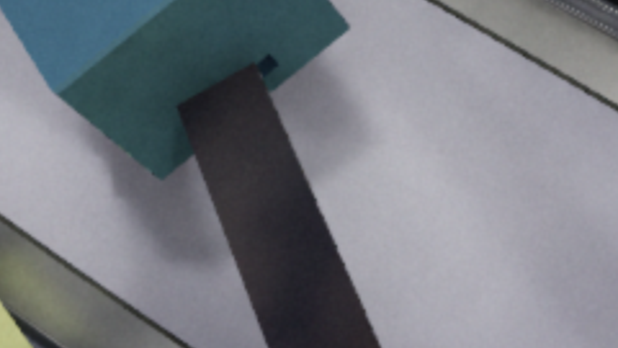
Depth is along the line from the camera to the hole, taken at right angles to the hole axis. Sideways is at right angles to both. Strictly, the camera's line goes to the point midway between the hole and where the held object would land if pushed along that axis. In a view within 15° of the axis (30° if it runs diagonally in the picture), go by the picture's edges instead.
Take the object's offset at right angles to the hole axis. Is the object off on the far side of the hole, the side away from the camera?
No

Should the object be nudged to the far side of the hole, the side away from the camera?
Yes

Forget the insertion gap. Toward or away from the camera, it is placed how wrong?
Too much toward the camera

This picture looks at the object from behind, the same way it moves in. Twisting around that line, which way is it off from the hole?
Clockwise.

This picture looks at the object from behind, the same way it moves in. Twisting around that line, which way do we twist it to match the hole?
Counterclockwise.

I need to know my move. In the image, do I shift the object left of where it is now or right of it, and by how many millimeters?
Right of it, 1.6 mm

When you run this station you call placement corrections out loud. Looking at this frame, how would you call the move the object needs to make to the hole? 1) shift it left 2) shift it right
2

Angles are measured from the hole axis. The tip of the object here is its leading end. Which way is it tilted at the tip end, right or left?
right
